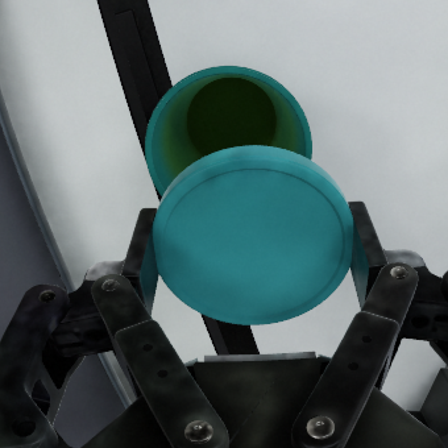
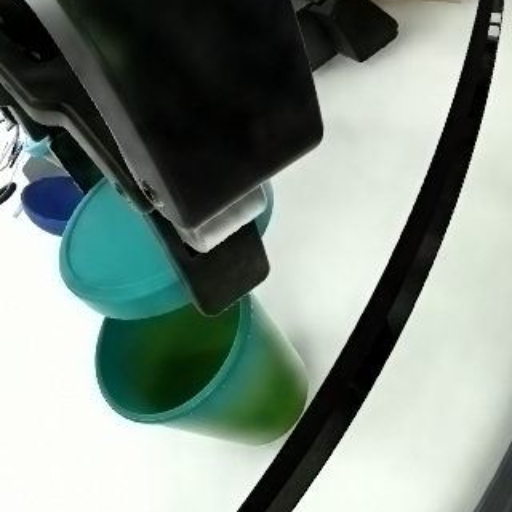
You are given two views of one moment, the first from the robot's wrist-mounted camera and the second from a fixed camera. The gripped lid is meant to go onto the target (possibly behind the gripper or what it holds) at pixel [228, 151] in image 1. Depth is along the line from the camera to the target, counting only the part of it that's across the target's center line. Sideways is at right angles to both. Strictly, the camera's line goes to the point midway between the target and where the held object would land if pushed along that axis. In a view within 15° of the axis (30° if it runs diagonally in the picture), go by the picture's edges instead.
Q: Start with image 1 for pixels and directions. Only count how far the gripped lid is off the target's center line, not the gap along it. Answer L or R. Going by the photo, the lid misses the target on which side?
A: R
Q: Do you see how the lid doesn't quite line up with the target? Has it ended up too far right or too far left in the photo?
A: It's ended up too far right.
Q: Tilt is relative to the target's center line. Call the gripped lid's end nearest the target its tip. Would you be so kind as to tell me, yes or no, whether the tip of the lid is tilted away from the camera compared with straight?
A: No
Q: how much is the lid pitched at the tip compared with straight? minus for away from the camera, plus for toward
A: +10°
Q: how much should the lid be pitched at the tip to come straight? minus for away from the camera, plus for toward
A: -10°
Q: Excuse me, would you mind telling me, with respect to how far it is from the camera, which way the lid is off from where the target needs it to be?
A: Too far from the camera
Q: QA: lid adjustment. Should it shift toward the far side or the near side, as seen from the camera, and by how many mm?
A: Near side, 27.5 mm
